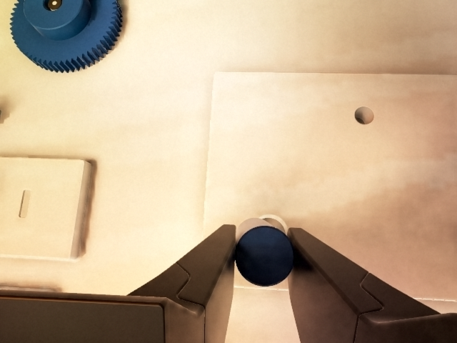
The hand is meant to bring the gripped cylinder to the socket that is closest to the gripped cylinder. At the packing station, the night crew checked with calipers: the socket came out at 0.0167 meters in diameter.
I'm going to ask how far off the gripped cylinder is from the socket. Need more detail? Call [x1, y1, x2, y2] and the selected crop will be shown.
[180, 160, 310, 290]
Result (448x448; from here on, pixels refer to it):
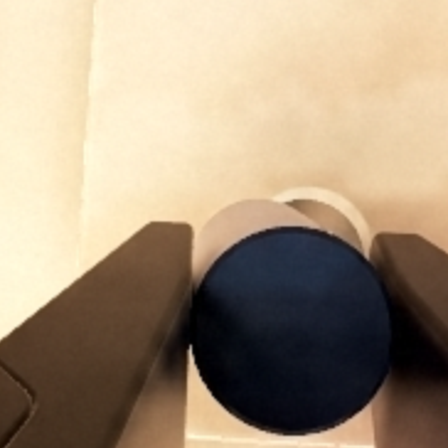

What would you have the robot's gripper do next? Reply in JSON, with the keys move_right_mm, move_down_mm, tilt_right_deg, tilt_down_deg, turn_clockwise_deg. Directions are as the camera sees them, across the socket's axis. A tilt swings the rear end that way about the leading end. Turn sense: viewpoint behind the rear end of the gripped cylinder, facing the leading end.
{"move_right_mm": 6.8, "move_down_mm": -2.9, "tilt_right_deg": -3, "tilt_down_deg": -8, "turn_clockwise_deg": 0}

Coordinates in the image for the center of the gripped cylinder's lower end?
(258,267)

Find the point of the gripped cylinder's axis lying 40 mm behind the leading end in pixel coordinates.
(284,315)

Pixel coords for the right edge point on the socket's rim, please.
(373,251)

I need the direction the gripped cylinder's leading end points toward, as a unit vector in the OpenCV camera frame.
[0.02, 0.09, 1.00]

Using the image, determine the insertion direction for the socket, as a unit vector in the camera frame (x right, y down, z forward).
[0.07, 0.23, 0.97]

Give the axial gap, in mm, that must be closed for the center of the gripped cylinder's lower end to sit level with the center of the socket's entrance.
Hard to tell from nearly end-on: about 13 to 30 mm. A look from the side would settle it.

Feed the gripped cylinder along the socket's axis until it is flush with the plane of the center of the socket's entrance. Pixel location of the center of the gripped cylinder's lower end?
(258,274)

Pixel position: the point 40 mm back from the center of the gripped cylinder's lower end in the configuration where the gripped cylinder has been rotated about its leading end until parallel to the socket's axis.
(259,245)

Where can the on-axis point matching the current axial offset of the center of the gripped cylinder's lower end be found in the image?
(315,242)

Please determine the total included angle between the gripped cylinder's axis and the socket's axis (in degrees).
9°
